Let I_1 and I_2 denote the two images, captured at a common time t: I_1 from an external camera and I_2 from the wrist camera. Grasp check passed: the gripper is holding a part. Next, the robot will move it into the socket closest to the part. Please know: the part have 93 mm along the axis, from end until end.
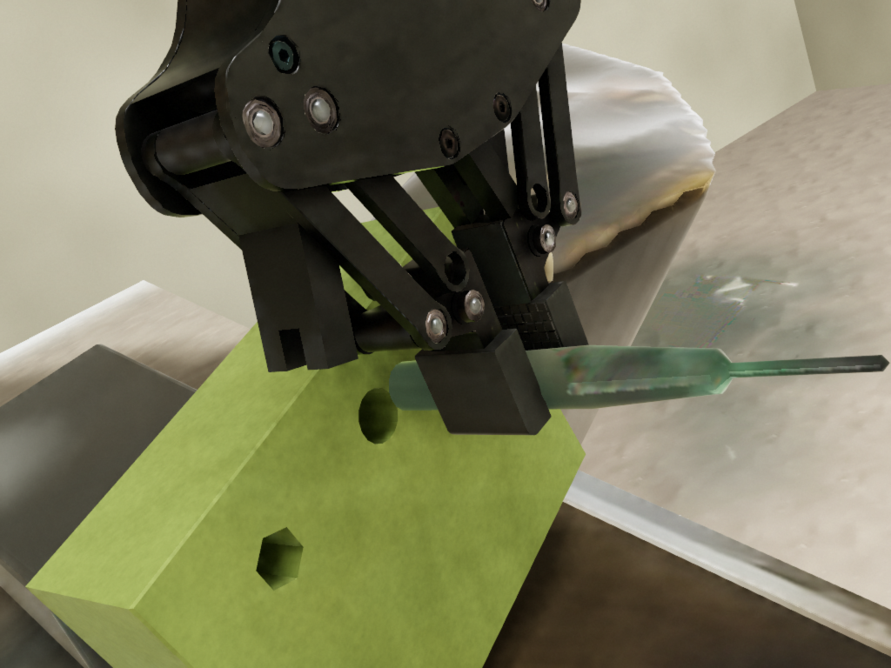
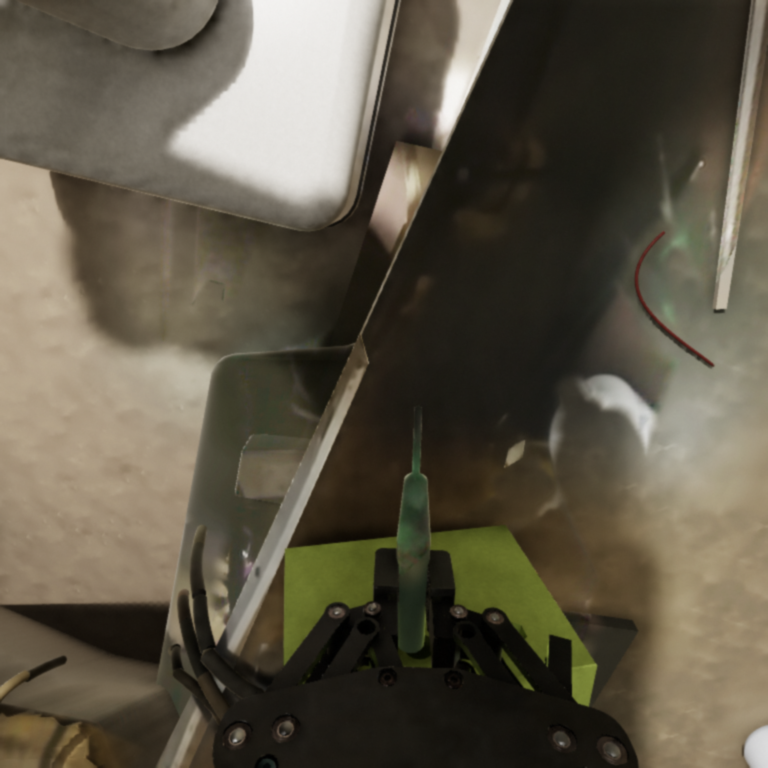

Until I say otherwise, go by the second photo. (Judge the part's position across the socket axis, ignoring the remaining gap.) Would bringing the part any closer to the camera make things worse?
Yes
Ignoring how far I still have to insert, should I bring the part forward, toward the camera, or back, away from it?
I should bring it back.
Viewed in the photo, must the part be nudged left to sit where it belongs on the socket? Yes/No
No
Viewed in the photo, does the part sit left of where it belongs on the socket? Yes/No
Yes
